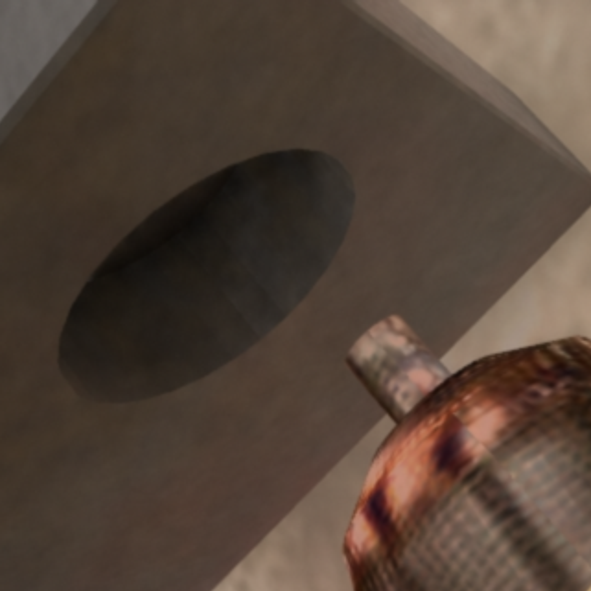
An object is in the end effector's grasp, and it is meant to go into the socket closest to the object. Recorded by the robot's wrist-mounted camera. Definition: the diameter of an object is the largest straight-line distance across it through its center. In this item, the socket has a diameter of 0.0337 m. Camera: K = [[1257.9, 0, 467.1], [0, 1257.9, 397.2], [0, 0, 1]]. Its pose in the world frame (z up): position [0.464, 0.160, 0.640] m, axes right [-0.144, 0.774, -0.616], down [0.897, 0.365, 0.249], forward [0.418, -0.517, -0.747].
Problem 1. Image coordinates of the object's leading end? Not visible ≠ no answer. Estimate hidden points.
(372, 340)
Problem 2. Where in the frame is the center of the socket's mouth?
(215, 283)
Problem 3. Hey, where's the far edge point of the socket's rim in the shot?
(265, 335)
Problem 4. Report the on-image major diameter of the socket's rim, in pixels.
353
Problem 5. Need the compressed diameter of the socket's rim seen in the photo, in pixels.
166
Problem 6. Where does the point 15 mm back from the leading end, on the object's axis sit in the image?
(476, 460)
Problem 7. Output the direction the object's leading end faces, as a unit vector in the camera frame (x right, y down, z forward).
[-0.64, -0.74, 0.20]
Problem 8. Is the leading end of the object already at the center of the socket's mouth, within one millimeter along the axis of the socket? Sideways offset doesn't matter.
no
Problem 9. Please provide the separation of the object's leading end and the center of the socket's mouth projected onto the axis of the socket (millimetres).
14.8
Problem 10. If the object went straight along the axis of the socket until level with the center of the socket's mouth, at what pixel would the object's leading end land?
(279, 230)
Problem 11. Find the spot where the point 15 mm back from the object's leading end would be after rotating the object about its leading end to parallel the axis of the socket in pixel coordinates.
(474, 459)
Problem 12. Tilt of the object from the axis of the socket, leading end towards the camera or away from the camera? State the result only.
towards
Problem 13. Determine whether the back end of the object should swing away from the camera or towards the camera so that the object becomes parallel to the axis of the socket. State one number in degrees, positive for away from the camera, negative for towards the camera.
-4
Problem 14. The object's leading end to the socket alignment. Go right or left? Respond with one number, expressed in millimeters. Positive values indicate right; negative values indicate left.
-8.0
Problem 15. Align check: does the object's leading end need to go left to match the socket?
yes
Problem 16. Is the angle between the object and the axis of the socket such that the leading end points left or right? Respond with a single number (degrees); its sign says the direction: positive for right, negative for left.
0
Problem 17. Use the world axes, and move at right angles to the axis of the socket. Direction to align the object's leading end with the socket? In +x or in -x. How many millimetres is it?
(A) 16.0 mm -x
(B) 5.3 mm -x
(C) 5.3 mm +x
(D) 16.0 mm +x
C
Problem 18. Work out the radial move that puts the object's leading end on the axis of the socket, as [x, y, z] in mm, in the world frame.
[5.3, -2.7, 5.3]
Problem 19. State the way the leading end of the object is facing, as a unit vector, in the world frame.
[-0.49, -0.87, 0.06]
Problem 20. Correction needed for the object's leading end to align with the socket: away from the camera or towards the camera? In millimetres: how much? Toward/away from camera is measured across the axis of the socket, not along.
0.1 mm away
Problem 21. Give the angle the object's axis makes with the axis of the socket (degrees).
4
